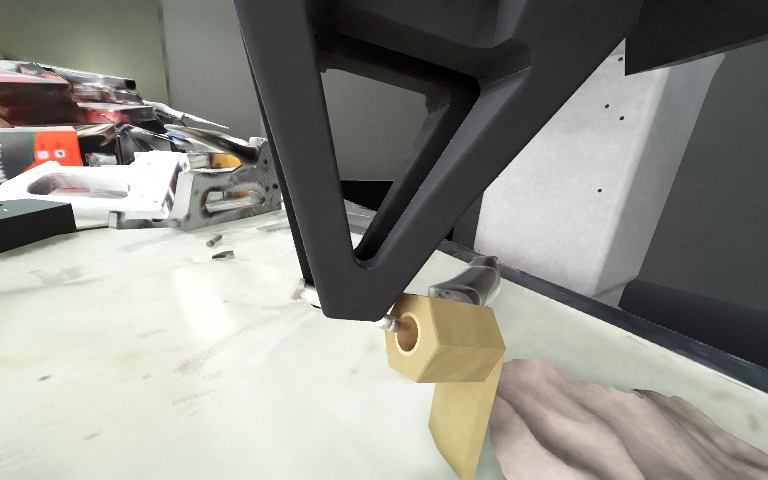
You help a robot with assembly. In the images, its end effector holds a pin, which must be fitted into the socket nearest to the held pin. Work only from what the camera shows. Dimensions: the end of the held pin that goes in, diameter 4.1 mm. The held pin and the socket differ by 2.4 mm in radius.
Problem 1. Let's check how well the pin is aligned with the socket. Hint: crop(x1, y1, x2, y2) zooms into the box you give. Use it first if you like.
crop(300, 220, 480, 400)
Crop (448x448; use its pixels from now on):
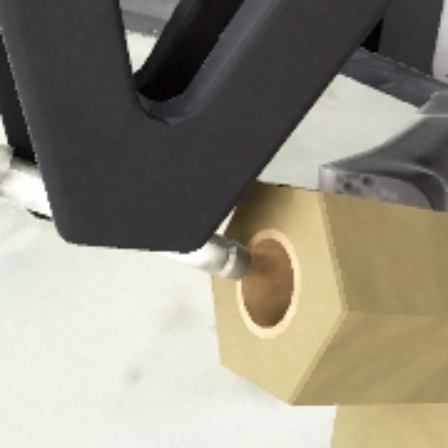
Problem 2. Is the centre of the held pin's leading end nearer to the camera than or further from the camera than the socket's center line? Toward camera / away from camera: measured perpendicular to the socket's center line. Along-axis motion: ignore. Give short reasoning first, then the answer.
Leading end at (242, 264), socket at (266, 282)
Gap along the axis ≈ 0.8 mm
Pushed straight in, it lands at (248, 265)
Its miss has a component of 19.3 px further from the camera
Scale that way ≈ 5.64 px/mm
Offset = 19.3 / 5.64 = 3.4 mm
Answer: further
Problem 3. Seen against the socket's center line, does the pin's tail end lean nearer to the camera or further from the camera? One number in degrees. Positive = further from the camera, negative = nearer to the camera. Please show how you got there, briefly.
If it were straight, the pin would be seen about 54° from end-on
It's seen about 64° from end-on
Its tail end leans 64 - 54 = 10° further from the camera, so its leading end points nearer to the camera
Answer: 10
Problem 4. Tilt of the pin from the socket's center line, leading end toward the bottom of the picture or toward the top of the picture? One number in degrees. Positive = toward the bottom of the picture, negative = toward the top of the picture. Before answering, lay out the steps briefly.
Leading end at (242, 264)
20 mm back along its center line: (72, 201)
If it were straight, that would be at (70, 247)
The difference has a component of 47.1 px toward the top of the picture
At about 10.62 px/mm, that's 47.1 / 10.62 = 4.4 mm
Its tail end leans asin(4.4 / 20) = 13° that way, so its leading end points toward the bottom of the picture
Answer: 13
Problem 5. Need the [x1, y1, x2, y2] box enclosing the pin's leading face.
[232, 246, 252, 283]
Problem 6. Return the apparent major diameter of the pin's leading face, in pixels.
38 px
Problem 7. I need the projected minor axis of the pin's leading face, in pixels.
16 px
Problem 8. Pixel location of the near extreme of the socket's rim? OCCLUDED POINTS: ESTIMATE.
(294, 285)
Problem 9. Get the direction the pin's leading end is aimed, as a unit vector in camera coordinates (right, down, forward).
[0.87, 0.41, 0.30]
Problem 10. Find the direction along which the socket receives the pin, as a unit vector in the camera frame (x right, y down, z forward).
[0.83, 0.23, 0.50]
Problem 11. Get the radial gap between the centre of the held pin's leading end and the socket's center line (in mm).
3.8 mm
